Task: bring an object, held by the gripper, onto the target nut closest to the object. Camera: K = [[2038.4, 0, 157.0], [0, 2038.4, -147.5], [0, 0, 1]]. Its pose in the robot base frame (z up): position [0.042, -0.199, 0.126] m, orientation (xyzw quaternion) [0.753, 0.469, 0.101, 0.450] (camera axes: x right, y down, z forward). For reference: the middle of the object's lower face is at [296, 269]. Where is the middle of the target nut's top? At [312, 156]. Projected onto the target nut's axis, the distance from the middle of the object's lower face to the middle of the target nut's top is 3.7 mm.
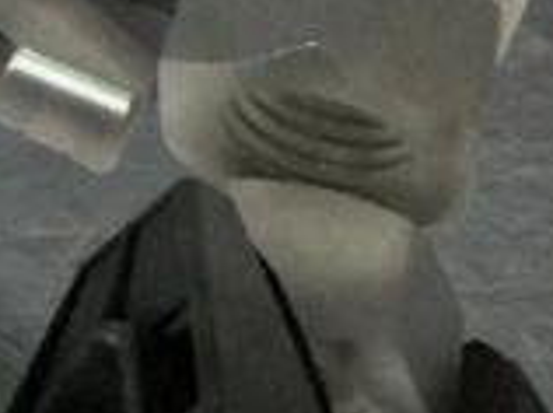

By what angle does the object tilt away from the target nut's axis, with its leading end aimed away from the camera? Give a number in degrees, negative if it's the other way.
+8
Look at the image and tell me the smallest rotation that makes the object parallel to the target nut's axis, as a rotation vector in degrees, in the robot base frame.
[8, 4, 0]
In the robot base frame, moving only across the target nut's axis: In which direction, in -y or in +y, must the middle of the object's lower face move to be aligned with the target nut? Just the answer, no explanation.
+y
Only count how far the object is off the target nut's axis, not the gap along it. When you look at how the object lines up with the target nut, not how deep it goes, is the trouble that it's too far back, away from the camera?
Yes
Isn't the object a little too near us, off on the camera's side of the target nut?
No
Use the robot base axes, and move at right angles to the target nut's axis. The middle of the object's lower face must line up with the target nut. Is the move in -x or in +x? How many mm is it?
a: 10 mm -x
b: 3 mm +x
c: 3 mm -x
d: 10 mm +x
a
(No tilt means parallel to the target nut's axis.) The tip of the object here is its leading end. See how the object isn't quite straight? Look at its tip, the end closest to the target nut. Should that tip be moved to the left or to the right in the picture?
Right
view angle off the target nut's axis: 62°
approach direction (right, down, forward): [0.27, -0.77, 0.57]
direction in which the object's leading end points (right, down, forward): [0.19, -0.70, 0.69]
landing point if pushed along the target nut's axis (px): [307, 227]
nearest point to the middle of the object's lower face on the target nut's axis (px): [301, 200]
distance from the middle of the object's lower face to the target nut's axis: 11 mm
